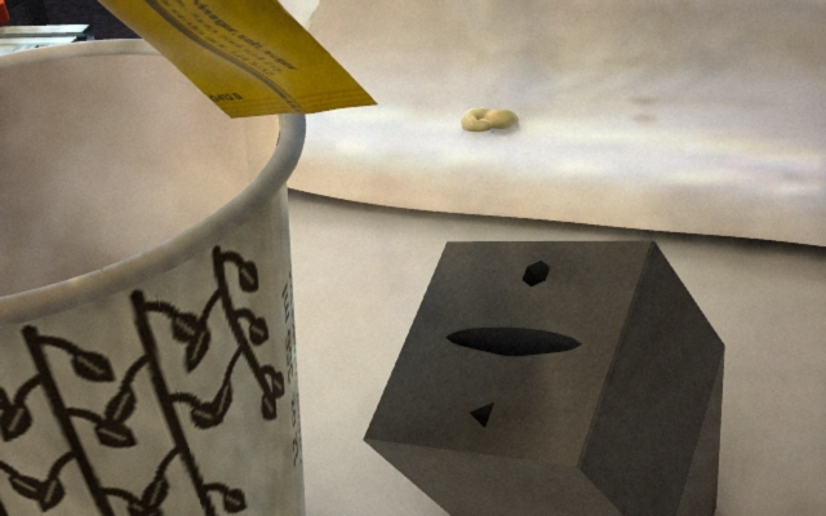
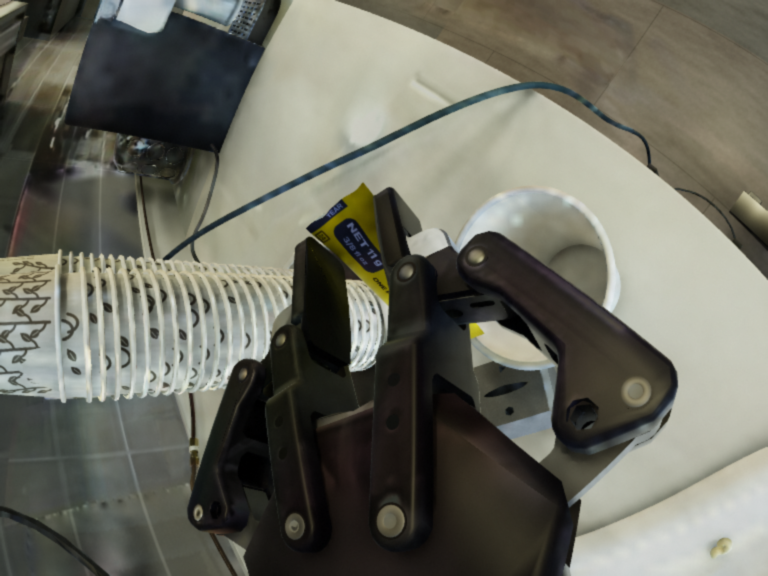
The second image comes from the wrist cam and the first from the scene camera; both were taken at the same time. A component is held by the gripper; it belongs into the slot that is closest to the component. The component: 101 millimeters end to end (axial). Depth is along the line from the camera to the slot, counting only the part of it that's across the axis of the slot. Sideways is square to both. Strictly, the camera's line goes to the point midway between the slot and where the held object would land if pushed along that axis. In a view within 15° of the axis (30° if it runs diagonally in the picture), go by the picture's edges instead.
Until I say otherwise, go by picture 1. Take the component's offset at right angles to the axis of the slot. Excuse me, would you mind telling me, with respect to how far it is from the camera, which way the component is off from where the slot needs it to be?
Too near the camera
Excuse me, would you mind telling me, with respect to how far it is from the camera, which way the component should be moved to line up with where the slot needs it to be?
Farther from the camera
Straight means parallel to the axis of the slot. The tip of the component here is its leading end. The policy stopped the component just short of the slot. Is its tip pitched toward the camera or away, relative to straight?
Its tip is pitched away from the camera.
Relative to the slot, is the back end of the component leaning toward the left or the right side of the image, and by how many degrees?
Toward the left side, 3 degrees
